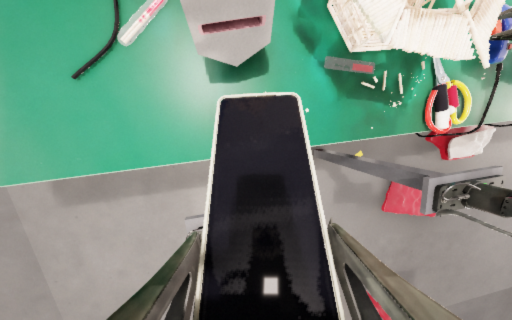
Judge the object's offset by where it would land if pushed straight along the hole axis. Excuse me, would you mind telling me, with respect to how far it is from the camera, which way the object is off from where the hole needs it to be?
Too near the camera

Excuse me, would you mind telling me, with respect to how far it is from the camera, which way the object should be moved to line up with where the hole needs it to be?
Farther from the camera

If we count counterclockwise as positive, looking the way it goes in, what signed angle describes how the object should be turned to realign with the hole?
-3°

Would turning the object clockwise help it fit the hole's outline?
Yes.

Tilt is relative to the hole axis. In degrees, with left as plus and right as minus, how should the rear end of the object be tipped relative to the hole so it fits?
-11°

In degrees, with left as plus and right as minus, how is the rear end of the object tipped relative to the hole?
+11°

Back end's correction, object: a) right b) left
a

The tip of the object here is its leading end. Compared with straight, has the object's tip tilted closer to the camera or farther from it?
Farther from the camera.
